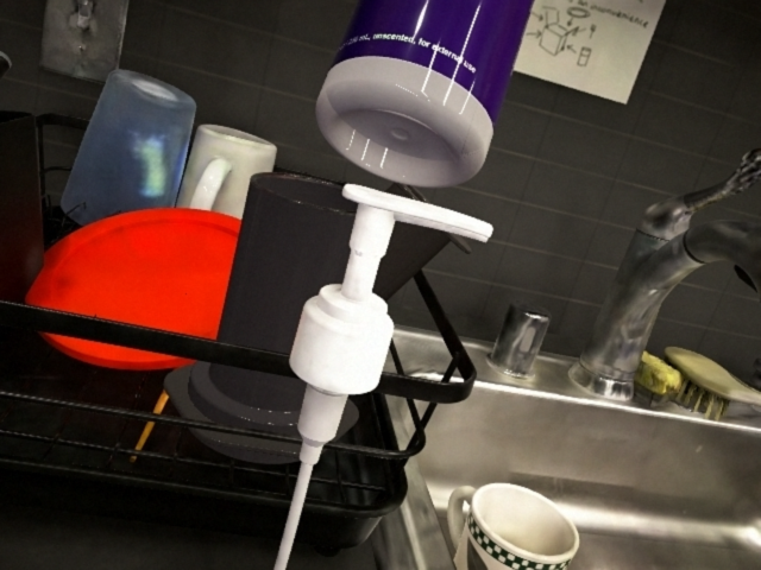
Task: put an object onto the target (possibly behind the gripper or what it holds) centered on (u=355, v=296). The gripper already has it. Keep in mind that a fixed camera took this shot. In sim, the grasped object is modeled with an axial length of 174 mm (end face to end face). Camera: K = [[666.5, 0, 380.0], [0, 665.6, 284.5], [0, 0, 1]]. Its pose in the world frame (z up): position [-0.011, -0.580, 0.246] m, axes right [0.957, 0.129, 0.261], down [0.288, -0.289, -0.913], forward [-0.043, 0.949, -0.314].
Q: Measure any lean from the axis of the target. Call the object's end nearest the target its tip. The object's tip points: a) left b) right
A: a

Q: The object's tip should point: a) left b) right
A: b

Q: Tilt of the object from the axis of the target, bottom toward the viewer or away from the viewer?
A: toward

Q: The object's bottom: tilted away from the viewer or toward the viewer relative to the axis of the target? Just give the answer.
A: toward

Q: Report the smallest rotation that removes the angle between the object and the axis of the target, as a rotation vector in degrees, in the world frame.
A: [33, -2, 0]

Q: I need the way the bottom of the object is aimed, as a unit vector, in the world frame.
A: [-0.03, -0.55, -0.83]

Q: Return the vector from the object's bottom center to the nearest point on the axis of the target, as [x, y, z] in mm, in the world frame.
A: [0.3, -0.6, 0.0]

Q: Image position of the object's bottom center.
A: (394, 150)

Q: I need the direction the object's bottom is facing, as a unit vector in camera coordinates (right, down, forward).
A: [-0.31, 0.91, -0.26]

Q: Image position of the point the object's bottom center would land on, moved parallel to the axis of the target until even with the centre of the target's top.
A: (354, 295)

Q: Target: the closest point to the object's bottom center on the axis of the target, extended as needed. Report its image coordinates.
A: (395, 151)
